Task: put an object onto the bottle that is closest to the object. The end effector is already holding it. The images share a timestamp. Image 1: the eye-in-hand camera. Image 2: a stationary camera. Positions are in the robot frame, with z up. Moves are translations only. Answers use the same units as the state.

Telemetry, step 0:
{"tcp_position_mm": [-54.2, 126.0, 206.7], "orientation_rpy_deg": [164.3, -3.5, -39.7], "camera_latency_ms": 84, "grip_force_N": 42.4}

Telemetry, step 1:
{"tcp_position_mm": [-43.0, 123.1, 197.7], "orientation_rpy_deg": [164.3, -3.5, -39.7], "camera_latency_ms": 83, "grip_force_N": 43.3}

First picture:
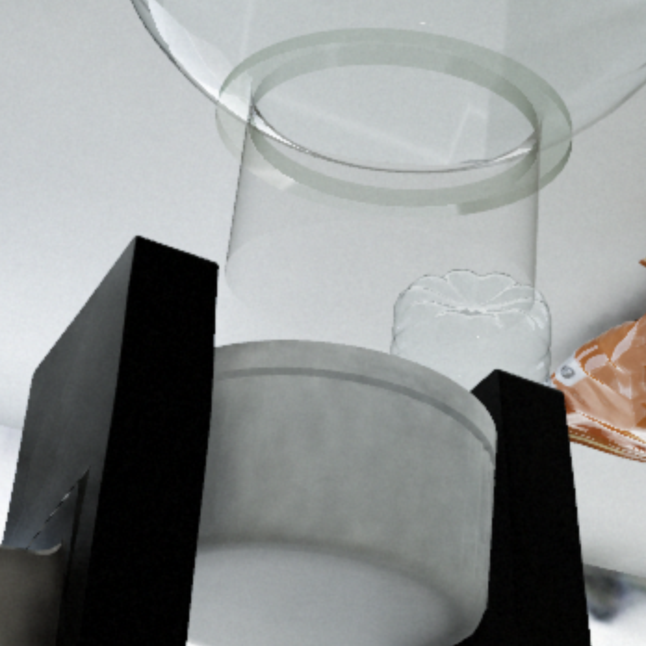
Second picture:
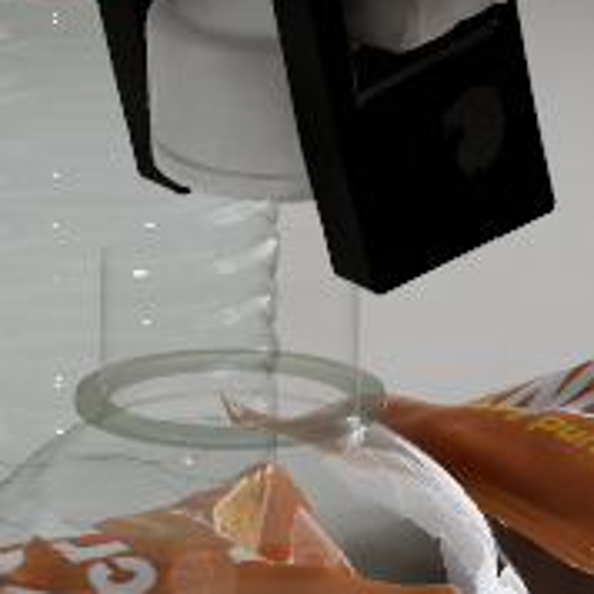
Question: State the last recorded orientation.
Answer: [164.3, -3.5, -39.7]

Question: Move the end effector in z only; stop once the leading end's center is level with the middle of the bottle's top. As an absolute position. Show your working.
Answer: Now at [-43.0, 123.1, 197.7]
Move by [0.0, 0.0, -22.8]
x: -43.0 + 0.0 = -43.0
y: 123.1 + 0.0 = 123.1
z: 197.7 - 22.8 = 174.9
So: [-43.0, 123.1, 174.9]
